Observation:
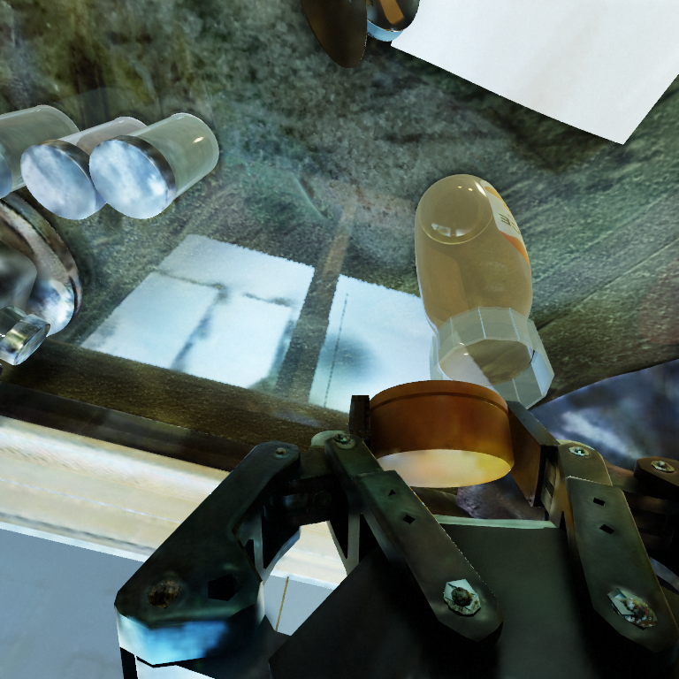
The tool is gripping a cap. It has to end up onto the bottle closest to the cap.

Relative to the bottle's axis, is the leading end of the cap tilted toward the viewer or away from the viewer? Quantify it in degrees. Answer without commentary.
Toward, 17°
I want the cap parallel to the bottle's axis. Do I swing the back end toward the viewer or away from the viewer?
Toward
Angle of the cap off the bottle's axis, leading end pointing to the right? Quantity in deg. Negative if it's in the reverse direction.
1
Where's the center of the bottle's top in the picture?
x=490, y=381
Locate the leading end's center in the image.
x=433, y=410
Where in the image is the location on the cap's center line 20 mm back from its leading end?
x=437, y=460
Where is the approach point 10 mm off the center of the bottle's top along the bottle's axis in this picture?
x=494, y=399
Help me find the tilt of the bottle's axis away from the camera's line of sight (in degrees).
46°
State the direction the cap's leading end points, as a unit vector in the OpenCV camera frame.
[0.06, -0.83, 0.55]
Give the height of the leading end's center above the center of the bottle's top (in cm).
1.53 cm
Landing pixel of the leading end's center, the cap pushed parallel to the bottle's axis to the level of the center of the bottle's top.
x=431, y=382
